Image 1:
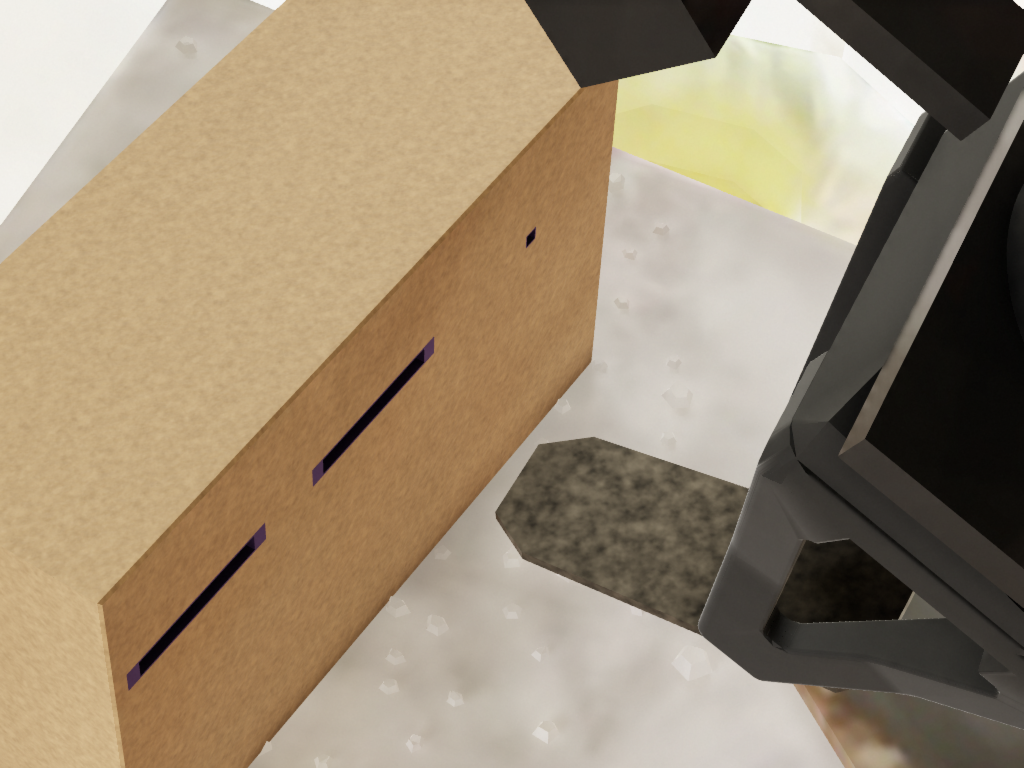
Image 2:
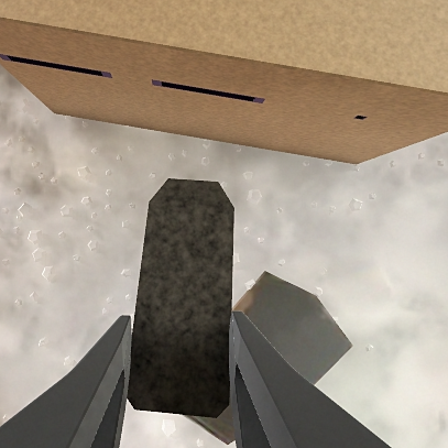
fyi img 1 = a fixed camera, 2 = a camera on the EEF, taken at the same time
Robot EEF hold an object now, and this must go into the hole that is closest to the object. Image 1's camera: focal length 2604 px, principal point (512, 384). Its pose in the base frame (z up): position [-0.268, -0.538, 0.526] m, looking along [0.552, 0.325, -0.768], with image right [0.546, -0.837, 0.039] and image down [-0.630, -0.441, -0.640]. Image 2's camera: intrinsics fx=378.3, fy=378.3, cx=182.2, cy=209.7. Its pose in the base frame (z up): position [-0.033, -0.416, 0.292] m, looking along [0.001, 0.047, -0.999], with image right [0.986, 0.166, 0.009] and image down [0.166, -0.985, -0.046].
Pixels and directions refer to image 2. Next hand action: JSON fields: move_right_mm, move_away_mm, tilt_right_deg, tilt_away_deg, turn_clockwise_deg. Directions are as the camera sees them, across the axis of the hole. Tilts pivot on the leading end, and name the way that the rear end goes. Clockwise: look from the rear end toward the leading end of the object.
{"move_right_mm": -0.1, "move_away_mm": 1.6, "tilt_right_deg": -5, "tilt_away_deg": 5, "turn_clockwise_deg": 4}

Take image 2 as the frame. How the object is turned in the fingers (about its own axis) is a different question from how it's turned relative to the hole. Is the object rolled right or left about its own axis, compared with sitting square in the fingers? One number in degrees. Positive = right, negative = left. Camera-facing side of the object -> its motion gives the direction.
-3
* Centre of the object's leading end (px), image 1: (517, 481)
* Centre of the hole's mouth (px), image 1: (374, 410)
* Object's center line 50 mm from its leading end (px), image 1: (784, 582)
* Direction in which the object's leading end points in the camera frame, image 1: [-0.88, -0.32, 0.35]
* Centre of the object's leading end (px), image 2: (193, 180)
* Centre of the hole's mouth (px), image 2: (208, 91)
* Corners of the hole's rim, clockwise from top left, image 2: (161, 81), (255, 97), (253, 101), (161, 86)
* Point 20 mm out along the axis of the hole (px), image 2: (198, 151)
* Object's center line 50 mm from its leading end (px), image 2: (180, 342)
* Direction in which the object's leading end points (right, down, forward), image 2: [0.08, -0.99, 0.14]
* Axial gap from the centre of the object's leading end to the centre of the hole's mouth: 29.9 mm
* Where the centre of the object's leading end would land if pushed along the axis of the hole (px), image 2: (208, 90)
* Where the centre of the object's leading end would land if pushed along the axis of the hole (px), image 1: (374, 404)

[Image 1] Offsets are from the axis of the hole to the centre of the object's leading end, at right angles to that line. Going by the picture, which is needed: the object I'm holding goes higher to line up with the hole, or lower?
lower

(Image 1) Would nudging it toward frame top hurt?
Yes
